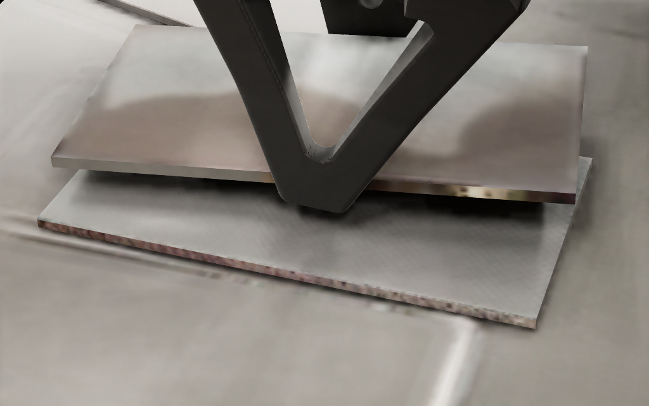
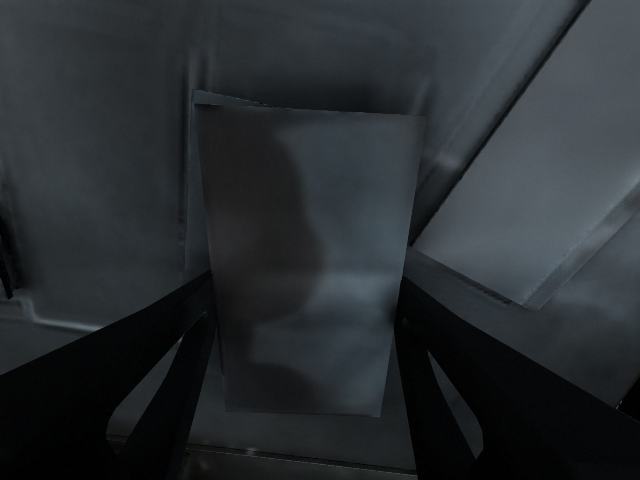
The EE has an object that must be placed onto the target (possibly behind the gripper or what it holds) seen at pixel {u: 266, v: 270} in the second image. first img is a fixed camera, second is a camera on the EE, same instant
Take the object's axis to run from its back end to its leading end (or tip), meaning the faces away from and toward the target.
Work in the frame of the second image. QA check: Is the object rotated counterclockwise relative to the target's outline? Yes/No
Yes
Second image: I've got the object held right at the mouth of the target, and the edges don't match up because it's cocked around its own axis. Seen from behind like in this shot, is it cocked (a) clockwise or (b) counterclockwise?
b
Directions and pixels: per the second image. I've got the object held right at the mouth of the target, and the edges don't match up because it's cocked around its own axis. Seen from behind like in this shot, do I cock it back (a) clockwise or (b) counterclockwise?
a
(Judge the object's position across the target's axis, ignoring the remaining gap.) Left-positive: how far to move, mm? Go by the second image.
16 mm
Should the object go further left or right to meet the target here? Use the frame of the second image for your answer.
left
